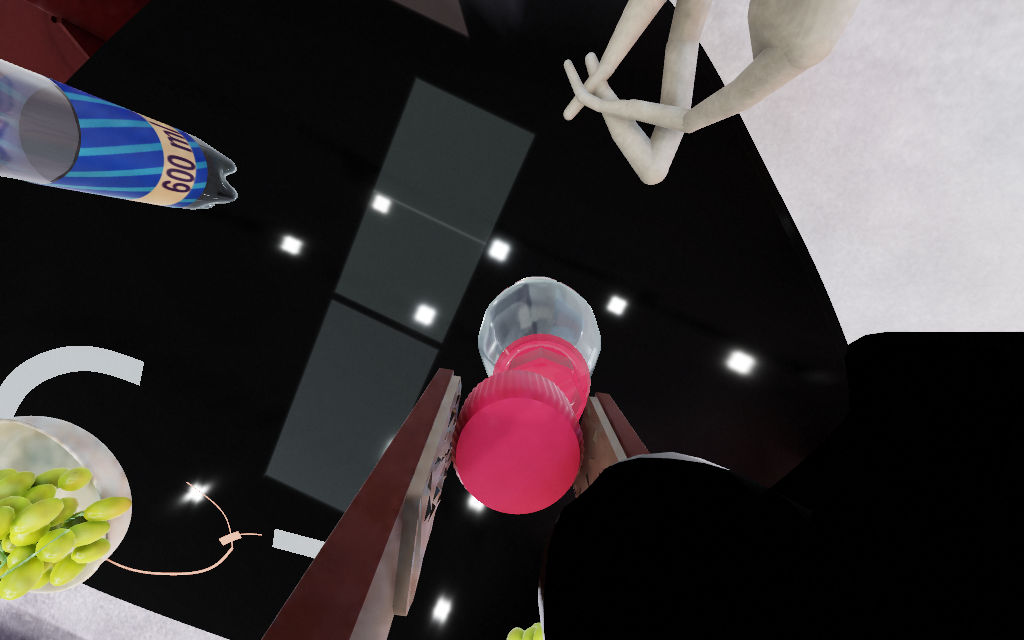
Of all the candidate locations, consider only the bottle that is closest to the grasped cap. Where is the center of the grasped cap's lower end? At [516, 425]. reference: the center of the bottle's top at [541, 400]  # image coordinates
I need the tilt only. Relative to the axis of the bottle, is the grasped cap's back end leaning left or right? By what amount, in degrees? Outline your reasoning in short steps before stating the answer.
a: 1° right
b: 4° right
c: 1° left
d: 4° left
Leading end at [516, 425]
10 mm back along its center line: [517, 443]
If it were straight, that would be at [514, 444]
The difference has a component of 3.0 px right
At about 4.25 px/mm, that's 3.0 / 4.25 = 0.7 mm
Its back end leans asin(0.7 / 10) = 4° that way, so its leading end points left
Final answer: b
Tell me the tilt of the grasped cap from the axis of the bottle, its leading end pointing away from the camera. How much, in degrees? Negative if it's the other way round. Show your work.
If it were straight, the grasped cap would be seen about 26° from end-on
It's seen about 25° from end-on
Its back end leans 26 - 25 = 1° closer to the camera, so its leading end points farther from the camera
Final answer: 1
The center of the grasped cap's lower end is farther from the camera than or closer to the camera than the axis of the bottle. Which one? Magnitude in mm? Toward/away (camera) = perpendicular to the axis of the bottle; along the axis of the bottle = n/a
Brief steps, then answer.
Leading end at [516, 425], bottle at [541, 400]
Gap along the axis ≈ 6.4 mm
Pushed straight on, it lands at [517, 415]
Its miss has a component of 15.6 px farther from the camera
Scale that way ≈ 3.39 px/mm
Offset = 15.6 / 3.39 = 4.6 mm
Final answer: farther, 4.6 mm
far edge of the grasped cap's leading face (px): [515, 478]
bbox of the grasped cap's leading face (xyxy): [459, 369, 574, 478]
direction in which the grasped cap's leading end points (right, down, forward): [0.00, -0.13, 0.99]
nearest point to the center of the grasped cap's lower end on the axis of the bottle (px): [542, 410]
